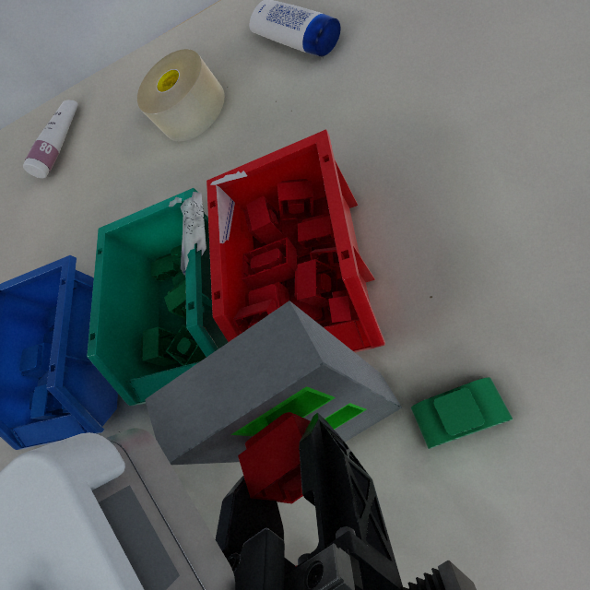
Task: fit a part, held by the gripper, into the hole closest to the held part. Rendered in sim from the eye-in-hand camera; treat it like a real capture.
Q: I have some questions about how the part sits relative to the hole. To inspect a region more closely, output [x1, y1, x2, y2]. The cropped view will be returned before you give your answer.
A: [160, 320, 360, 520]
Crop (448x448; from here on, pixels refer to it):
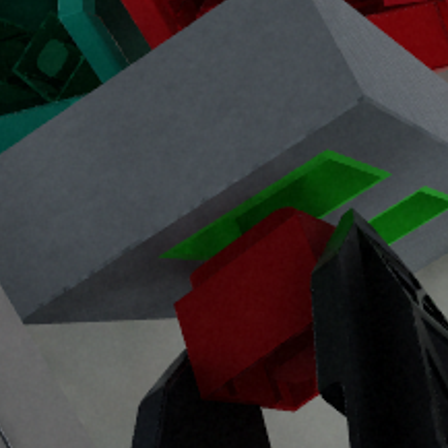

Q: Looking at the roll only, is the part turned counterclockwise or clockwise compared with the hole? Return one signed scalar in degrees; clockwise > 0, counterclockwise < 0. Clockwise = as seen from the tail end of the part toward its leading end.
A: -3.7

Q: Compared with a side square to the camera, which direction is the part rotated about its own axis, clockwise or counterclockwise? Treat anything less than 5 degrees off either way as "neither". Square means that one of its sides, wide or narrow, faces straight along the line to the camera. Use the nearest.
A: Counterclockwise

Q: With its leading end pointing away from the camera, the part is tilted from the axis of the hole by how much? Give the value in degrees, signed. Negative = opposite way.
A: 12.5

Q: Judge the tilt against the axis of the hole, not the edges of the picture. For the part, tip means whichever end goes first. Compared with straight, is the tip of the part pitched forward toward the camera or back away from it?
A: The tip is pitched back away from the camera.

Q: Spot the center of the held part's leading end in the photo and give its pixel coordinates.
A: (269, 254)

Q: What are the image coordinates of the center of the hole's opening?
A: (283, 212)

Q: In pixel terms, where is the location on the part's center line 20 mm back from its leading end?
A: (306, 346)

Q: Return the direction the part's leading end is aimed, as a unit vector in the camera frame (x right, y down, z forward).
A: [-0.37, -0.65, 0.67]

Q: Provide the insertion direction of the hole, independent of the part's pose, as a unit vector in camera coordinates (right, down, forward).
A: [-0.43, -0.76, 0.49]

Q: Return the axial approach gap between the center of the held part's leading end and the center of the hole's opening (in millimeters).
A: 6.7 mm

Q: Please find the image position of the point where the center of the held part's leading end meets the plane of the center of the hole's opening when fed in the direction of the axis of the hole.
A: (256, 224)

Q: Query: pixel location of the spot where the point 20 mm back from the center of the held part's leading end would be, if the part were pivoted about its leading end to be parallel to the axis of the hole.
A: (312, 350)
